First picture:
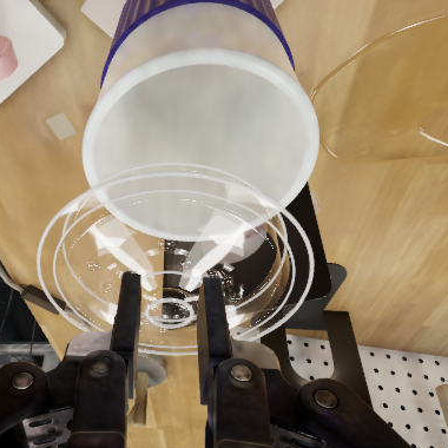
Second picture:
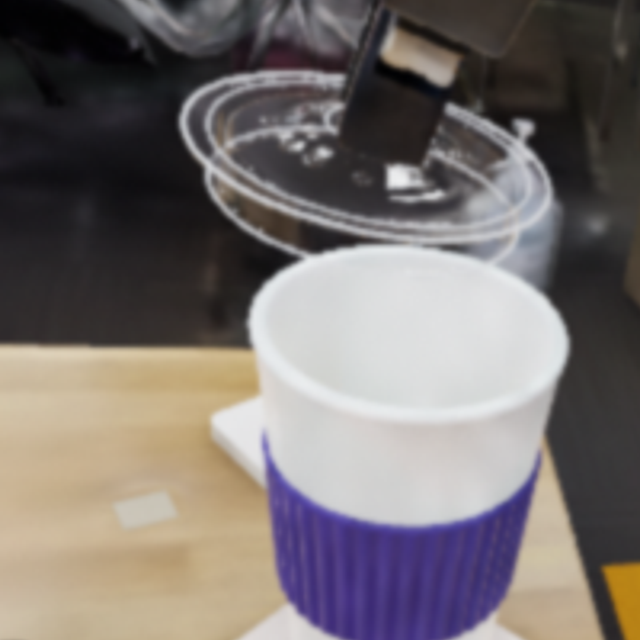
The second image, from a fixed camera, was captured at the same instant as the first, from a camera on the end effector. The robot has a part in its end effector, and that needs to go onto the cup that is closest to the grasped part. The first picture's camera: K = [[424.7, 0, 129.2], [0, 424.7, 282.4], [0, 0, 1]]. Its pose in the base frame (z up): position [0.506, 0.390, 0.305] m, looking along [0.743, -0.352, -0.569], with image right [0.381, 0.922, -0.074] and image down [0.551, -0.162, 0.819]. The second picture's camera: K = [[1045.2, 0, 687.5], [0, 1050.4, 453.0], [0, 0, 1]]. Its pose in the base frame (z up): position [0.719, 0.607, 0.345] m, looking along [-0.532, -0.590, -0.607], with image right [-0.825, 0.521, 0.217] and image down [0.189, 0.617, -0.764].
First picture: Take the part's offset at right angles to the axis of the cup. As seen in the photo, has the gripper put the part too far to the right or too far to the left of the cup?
It has put it too far to the left.
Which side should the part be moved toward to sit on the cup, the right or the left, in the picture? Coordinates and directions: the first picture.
right
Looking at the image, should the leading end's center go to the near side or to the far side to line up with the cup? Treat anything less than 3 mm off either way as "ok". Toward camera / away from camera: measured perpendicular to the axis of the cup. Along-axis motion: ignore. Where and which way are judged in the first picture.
Near side
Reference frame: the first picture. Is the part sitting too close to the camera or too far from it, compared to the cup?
Too far
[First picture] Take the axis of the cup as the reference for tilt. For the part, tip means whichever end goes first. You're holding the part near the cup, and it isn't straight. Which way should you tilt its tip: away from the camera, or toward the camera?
toward
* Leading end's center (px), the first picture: (171, 255)
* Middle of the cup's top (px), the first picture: (196, 167)
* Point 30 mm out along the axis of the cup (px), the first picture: (197, 224)
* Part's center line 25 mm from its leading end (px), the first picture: (169, 309)
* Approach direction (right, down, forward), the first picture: [0.07, -0.82, 0.57]
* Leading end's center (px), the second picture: (370, 198)
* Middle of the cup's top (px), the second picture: (415, 321)
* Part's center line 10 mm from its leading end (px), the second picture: (375, 165)
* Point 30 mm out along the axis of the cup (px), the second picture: (421, 229)
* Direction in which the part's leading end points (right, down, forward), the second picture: [-0.30, 0.77, 0.57]
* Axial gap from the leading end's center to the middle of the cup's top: 33 mm
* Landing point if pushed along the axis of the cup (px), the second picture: (366, 302)
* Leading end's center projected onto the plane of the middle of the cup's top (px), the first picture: (172, 193)
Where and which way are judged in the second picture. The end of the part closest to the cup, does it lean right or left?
It leans left.
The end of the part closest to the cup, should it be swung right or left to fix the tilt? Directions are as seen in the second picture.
It should be swung right.
